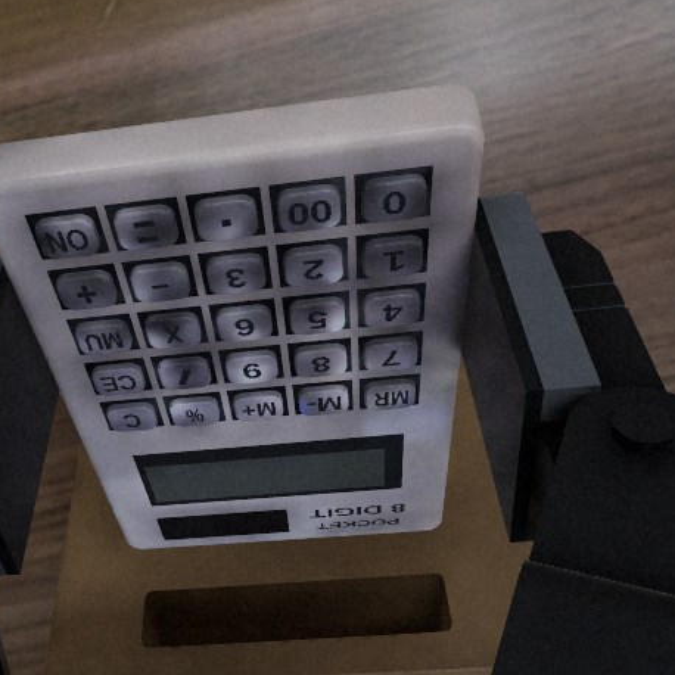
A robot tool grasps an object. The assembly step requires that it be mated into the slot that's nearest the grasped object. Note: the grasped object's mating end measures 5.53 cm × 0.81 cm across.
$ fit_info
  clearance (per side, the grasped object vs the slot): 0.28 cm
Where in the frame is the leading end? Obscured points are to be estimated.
(281,523)

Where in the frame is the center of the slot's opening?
(292,610)

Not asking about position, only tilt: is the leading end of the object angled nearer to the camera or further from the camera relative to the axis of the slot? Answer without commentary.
Further

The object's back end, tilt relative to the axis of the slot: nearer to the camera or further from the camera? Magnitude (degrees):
11° nearer

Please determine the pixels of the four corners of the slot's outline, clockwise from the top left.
(145,591), (442,572), (453,631), (140,648)

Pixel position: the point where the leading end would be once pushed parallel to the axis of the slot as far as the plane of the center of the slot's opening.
(293,612)

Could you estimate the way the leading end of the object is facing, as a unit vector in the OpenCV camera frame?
[0.17, 0.56, 0.81]

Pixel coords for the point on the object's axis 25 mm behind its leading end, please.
(268,447)

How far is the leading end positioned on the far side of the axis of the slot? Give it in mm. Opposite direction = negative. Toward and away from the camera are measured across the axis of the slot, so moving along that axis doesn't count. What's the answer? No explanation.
0

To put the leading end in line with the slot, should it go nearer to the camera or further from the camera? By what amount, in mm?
0 mm

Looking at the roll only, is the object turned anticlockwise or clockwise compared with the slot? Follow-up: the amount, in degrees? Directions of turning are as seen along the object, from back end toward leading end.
0°
